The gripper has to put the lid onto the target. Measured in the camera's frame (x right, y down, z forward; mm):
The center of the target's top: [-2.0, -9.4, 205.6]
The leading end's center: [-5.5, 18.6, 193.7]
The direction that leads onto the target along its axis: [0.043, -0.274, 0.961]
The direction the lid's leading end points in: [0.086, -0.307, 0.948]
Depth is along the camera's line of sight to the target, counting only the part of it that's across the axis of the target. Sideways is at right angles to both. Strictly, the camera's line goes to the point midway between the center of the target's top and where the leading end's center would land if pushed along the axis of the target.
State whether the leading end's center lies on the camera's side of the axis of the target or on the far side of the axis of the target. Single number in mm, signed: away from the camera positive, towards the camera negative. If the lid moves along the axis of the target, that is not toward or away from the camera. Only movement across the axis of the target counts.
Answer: +23.7

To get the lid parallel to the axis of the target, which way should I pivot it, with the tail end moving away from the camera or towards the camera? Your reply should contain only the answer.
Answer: Towards

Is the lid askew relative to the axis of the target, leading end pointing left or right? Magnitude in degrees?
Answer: Right, 2 deg
